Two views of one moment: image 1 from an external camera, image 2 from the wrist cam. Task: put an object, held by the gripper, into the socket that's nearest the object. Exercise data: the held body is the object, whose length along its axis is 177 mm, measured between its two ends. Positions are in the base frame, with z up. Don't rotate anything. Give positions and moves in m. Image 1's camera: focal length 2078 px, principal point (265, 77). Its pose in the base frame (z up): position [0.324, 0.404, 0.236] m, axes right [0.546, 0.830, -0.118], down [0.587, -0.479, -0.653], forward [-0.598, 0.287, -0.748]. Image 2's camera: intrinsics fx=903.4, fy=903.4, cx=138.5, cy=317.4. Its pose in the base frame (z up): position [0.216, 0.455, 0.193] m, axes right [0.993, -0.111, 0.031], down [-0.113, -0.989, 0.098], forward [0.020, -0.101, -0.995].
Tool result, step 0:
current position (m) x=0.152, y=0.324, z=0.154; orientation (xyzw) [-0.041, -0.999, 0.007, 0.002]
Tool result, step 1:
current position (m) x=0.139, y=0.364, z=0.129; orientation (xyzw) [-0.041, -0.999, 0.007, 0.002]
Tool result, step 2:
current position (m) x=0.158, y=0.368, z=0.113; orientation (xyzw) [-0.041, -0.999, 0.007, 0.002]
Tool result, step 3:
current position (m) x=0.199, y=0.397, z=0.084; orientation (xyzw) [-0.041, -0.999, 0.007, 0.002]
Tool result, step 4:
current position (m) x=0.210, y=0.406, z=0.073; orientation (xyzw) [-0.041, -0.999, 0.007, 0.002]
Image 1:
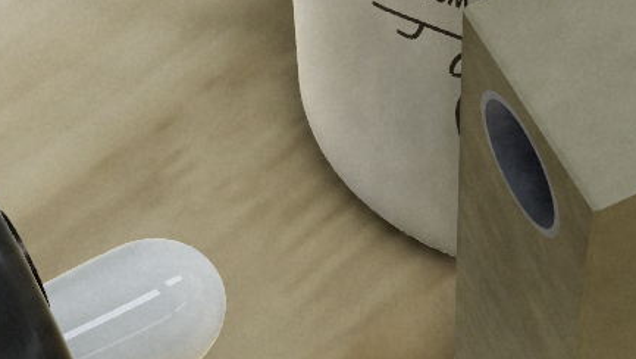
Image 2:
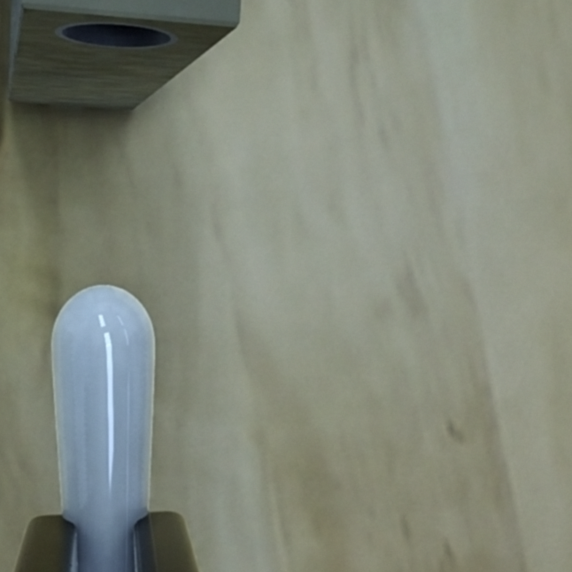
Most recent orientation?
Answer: [-0.041, -0.999, 0.007, 0.002]

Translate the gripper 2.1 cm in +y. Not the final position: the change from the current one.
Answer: x=0.000, y=0.021, z=0.000
